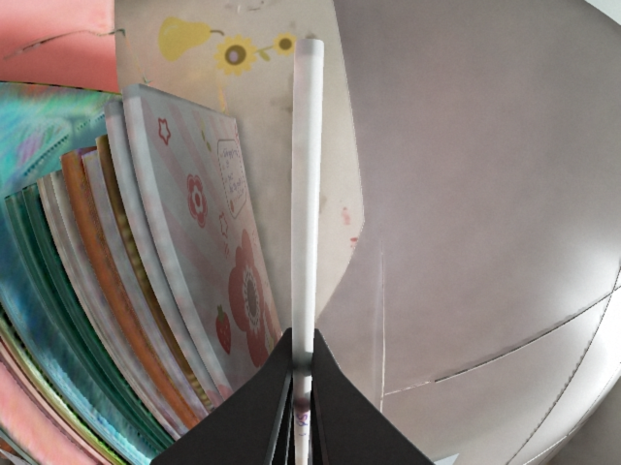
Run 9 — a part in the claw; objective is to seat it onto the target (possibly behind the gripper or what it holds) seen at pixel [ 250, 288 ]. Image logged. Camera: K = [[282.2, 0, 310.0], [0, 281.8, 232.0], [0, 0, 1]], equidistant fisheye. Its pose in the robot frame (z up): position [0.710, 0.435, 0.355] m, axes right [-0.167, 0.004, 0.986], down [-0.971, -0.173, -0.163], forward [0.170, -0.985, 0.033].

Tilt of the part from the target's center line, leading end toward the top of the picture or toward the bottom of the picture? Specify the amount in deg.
up, 11°
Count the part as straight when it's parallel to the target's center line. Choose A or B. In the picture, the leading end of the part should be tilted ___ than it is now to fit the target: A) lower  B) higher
A
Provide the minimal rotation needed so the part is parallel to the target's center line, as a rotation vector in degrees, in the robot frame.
[0, 11, 0]
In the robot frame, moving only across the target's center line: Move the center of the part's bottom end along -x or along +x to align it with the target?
+x
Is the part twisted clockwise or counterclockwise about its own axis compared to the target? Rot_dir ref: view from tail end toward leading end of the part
counterclockwise
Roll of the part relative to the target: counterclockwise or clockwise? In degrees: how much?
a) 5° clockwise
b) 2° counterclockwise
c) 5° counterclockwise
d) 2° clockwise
b
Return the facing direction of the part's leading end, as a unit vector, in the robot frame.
[0.19, 0.01, -0.98]
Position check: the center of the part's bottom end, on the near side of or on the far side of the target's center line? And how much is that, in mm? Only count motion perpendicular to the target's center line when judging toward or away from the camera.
Hard to tell from this view: probably between 12.0 mm to the near side and 1.0 mm to the far side. A closer look or another angle would help.
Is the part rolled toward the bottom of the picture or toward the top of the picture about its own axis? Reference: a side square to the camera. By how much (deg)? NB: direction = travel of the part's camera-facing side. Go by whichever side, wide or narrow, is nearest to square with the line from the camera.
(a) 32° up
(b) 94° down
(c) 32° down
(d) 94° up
c
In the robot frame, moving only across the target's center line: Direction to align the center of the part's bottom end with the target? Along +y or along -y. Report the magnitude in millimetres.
Unclear from this view: probably between 14.0 mm -y and 1.0 mm -y. I'd look again from closer, or from another side.
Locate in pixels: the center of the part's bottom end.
[300, 286]
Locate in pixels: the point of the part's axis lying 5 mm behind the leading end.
[308, 286]
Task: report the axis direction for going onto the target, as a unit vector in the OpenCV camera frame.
[-0.99, 0.16, -0.03]
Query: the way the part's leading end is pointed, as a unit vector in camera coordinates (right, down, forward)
[-1.00, -0.03, -0.01]
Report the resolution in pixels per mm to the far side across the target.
0.3
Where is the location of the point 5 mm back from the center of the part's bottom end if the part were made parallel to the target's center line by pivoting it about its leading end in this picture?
[308, 284]
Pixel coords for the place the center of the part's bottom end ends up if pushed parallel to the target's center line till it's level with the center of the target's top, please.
[249, 294]
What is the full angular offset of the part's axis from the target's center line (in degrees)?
11°
